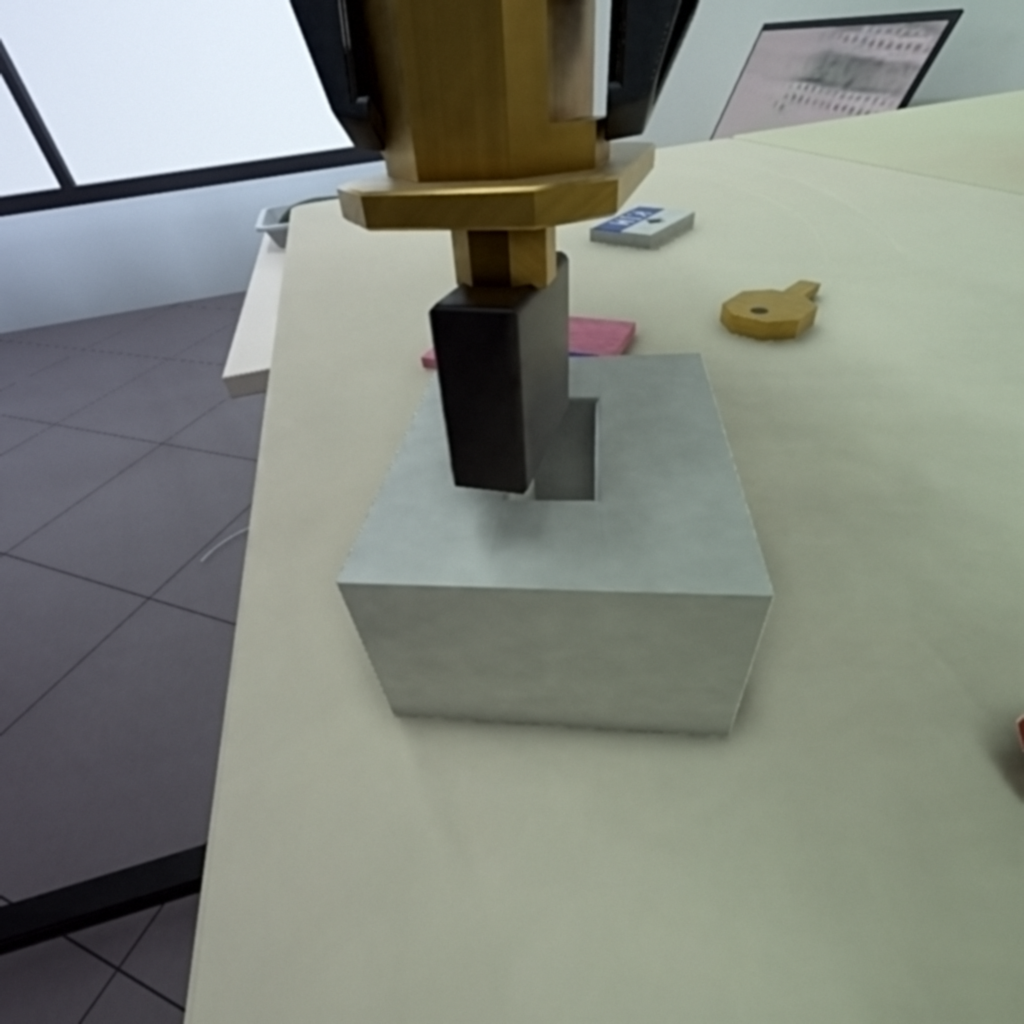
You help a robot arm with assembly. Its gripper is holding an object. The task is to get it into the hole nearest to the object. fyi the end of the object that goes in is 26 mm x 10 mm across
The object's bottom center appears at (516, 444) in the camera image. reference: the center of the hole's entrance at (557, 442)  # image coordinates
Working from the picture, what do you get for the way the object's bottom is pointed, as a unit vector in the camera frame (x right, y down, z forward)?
[0.06, 0.80, 0.59]
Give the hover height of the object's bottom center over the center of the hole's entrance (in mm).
9.4 mm
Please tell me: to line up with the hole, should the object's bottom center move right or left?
right
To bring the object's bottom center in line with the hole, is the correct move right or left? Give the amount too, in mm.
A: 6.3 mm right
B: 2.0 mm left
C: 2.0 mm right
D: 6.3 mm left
A
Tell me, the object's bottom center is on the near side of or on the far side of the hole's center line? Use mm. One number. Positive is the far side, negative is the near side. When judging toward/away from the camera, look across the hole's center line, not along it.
-13.8
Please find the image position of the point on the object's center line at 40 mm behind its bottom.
(495, 94)
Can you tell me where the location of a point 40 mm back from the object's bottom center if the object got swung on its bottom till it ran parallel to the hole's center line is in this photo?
(481, 97)
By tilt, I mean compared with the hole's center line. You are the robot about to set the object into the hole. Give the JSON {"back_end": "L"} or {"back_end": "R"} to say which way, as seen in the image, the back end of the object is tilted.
{"back_end": "R"}
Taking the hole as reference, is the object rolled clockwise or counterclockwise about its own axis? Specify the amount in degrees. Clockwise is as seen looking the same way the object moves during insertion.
clockwise, 10 degrees
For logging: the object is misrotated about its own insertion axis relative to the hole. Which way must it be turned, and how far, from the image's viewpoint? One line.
counterclockwise 10 degrees
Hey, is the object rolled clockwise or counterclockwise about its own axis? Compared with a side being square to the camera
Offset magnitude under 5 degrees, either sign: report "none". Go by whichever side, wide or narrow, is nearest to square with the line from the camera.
clockwise
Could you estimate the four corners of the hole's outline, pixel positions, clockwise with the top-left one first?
(524, 399), (598, 397), (598, 498), (505, 498)
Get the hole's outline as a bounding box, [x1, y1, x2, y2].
[505, 397, 598, 498]
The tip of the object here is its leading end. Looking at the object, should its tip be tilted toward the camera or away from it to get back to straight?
away
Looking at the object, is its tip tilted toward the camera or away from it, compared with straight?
toward
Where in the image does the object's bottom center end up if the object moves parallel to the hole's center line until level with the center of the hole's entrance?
(521, 496)
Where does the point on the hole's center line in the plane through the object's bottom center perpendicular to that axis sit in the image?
(554, 393)
